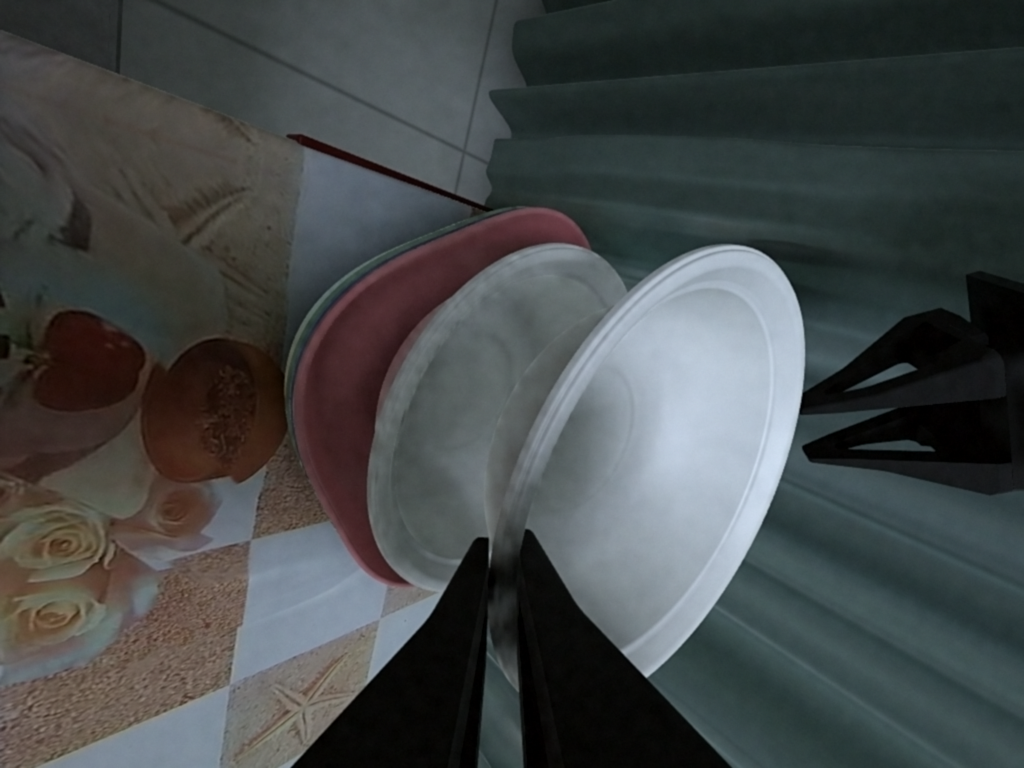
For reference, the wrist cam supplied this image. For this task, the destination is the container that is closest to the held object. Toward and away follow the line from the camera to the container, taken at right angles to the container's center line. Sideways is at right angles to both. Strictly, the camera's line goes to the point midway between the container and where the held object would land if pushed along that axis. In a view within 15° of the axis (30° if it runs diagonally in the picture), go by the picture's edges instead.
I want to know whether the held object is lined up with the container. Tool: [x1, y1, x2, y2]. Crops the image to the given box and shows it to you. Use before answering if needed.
[240, 90, 850, 700]
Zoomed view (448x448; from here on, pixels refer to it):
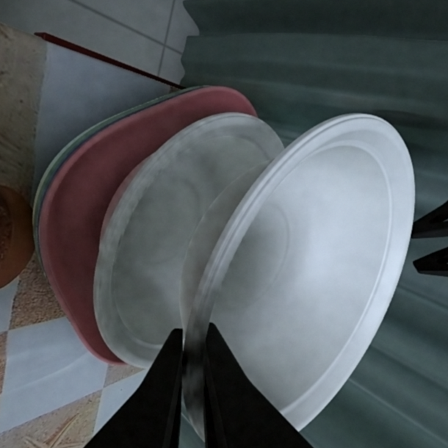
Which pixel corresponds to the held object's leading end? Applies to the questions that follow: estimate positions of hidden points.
(249, 255)
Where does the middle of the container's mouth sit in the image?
(218, 251)
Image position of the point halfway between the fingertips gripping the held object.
(193, 341)
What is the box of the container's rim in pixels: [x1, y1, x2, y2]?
[110, 125, 288, 361]
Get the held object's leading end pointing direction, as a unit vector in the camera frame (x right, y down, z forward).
[-0.62, -0.29, 0.73]
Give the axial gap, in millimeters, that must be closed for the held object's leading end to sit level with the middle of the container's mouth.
17 mm
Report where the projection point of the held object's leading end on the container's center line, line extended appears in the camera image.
(245, 265)
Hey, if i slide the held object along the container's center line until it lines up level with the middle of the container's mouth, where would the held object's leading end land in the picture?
(222, 240)
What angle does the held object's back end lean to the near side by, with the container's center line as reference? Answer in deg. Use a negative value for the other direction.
+9
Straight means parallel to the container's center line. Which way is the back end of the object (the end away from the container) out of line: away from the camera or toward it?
Toward it
